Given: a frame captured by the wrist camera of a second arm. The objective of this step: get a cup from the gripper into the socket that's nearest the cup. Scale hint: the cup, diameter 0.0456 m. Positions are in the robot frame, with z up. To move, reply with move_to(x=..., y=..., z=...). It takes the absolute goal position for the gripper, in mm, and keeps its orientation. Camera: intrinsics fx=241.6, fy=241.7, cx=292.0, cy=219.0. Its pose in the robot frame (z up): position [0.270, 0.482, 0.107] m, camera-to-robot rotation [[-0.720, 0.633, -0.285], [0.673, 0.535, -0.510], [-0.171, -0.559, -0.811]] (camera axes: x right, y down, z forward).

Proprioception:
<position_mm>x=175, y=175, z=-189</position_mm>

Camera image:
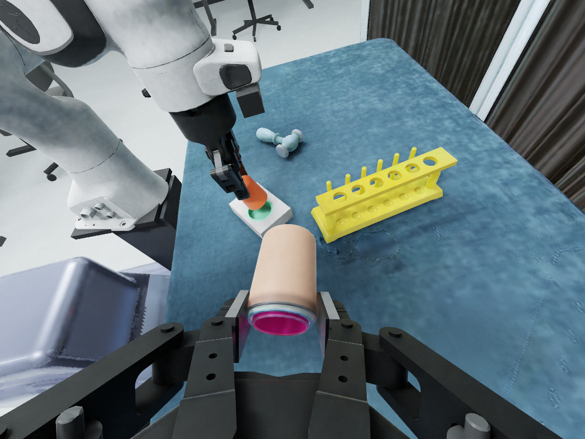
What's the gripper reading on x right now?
175 mm
